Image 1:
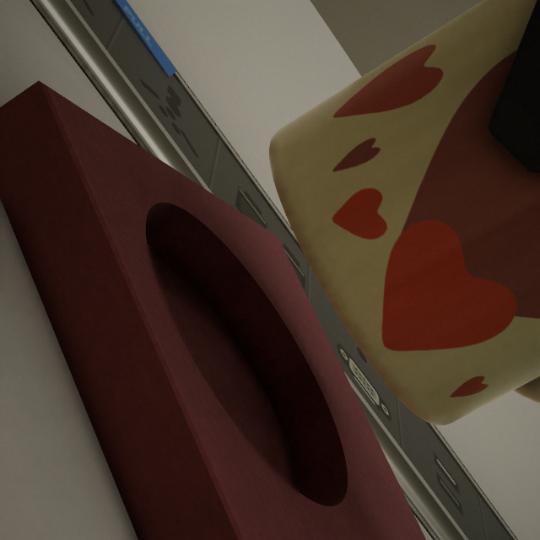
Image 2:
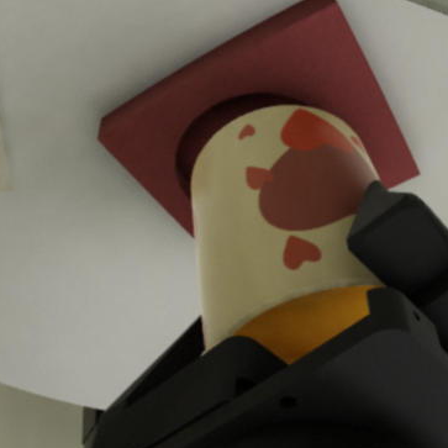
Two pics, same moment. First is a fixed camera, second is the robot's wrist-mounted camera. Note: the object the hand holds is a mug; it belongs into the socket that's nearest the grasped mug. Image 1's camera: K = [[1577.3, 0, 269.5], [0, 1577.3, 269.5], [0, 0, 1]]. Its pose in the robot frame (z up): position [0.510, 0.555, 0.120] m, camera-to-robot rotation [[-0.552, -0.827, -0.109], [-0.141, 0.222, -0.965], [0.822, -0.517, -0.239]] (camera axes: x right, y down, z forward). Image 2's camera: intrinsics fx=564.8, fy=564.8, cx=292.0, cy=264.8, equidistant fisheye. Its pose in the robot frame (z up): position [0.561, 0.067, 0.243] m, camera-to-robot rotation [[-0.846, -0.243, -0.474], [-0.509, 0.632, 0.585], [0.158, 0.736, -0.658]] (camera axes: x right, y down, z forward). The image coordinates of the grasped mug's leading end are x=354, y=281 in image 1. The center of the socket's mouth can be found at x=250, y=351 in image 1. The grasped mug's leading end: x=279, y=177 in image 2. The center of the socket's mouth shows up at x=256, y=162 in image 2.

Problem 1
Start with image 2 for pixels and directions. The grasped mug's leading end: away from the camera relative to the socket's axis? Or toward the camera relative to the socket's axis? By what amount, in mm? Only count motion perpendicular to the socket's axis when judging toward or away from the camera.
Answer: Toward, 10.2 mm

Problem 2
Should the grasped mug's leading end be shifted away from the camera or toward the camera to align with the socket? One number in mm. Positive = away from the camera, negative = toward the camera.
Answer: 10.2

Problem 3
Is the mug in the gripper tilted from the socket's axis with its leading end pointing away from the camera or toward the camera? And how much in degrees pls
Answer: Toward, 1°

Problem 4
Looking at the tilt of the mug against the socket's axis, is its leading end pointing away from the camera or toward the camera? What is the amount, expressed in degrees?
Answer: Toward, 1°
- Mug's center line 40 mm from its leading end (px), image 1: x=501, y=196
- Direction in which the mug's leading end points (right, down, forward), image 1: [-0.84, 0.49, 0.23]
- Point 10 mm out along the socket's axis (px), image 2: x=258, y=175
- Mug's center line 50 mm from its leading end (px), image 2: x=301, y=257
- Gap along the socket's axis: 26.8 mm
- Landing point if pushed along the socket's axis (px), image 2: x=271, y=143
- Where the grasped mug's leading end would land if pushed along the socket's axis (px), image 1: x=261, y=338

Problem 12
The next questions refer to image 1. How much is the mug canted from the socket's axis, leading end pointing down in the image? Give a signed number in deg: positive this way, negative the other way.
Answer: -2

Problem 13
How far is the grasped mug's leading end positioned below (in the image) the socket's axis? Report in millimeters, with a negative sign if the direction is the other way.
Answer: -1.1

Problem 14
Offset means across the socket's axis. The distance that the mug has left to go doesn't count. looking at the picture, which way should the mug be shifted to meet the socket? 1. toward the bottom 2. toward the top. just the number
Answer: 1
